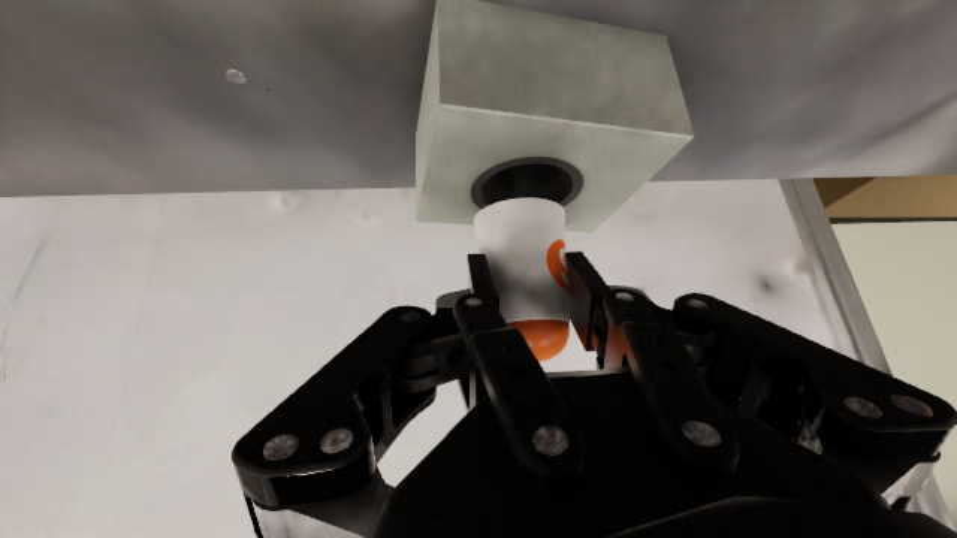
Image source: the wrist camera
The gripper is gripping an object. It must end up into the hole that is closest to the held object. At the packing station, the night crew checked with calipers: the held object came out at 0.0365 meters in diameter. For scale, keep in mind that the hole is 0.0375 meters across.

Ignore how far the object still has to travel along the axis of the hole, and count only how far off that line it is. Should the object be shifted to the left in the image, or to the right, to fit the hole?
It should be shifted to the right.

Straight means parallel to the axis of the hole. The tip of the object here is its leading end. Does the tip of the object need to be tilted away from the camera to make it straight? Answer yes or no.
yes

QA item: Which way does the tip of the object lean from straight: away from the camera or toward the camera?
The tip leans 4° toward the camera.
